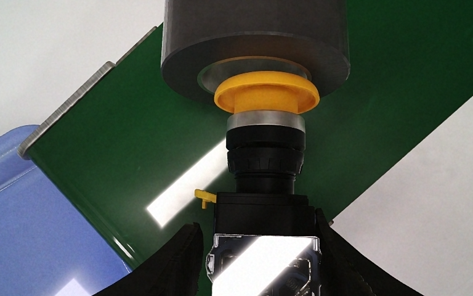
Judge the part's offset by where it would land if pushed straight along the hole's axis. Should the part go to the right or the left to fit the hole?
It should go to the left.
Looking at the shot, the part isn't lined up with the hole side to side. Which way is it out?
Right
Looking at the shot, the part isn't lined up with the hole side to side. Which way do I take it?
Left
